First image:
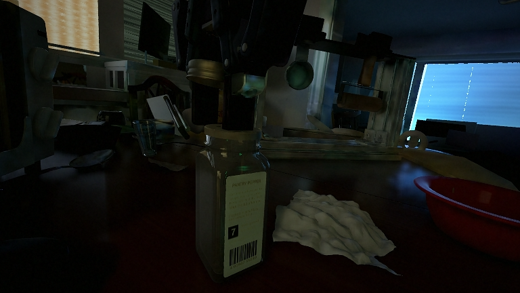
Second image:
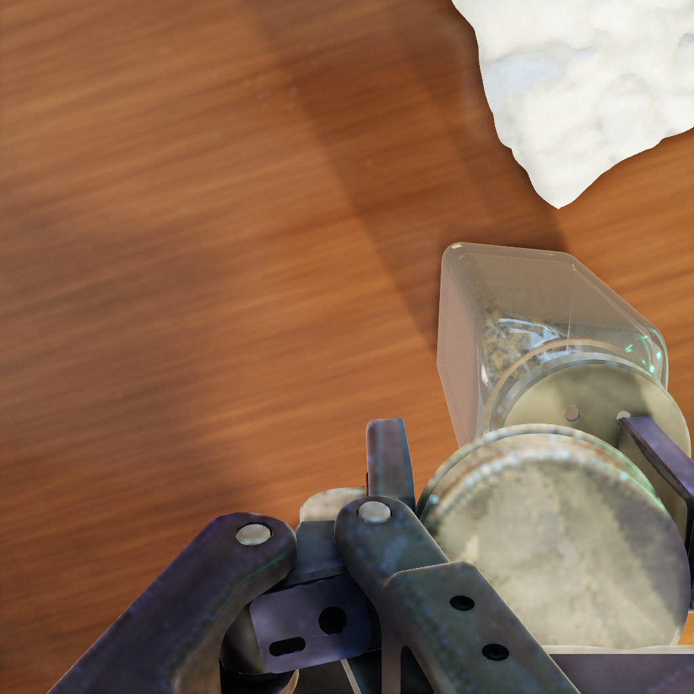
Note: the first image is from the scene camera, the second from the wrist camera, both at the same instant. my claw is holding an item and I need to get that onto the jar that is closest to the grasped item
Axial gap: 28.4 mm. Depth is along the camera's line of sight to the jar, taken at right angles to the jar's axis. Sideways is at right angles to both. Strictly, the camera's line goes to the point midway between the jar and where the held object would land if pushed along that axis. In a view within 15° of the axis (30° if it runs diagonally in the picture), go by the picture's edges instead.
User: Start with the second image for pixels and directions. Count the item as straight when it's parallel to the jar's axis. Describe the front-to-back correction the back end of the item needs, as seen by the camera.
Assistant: Leaning away from the camera

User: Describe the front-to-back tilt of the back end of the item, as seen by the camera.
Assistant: Leaning toward the camera

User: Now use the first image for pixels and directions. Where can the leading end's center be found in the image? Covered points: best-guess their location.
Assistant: (218, 85)

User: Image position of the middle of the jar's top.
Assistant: (233, 127)

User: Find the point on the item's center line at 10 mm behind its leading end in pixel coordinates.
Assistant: (220, 71)

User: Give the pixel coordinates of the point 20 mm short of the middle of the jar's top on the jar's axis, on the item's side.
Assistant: (235, 99)

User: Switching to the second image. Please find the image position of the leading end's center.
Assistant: (540, 555)

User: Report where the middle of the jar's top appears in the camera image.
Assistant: (592, 460)

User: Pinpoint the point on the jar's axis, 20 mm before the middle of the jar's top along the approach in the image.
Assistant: (625, 507)

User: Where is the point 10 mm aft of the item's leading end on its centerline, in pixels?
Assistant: (555, 581)

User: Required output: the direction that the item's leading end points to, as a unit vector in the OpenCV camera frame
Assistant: [0.00, -0.18, 0.98]

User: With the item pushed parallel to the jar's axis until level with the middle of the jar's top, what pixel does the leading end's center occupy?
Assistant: (507, 481)

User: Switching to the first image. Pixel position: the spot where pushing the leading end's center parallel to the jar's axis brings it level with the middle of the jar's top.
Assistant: (215, 124)
